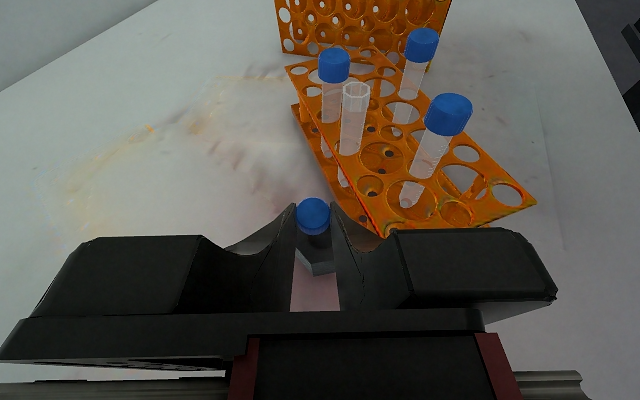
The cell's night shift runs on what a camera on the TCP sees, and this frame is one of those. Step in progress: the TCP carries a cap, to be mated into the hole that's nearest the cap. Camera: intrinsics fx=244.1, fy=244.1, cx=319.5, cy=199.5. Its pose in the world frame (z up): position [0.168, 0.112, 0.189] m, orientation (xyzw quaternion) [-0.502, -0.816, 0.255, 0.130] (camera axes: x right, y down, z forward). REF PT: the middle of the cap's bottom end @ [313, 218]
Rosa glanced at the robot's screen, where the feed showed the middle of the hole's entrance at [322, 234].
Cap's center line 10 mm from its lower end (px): [312, 213]
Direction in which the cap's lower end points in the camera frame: [0.01, 0.34, 0.94]
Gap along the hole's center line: 0.025 m
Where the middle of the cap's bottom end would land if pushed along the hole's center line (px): [315, 235]
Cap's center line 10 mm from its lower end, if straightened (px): [312, 210]
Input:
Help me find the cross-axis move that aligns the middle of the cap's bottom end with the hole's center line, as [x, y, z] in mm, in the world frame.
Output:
[-2.5, 3.8, 0.0]
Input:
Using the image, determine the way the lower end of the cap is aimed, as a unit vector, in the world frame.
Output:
[-0.19, -0.13, -0.97]
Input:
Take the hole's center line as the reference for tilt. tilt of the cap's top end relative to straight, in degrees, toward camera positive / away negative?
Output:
+13°
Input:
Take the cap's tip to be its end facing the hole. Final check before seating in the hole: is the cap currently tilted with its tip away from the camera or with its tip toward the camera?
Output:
It is tilted with its tip 13° away from the camera.
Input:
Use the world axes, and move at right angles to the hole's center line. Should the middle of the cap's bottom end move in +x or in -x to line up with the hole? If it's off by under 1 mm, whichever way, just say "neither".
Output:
-x
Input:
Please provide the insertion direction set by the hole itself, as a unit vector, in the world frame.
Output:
[0.00, 0.00, -1.00]
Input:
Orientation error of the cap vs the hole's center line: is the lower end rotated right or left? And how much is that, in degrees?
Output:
0°
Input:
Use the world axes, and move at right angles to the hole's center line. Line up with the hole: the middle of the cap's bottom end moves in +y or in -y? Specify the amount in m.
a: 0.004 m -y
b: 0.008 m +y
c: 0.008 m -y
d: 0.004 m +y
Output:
d
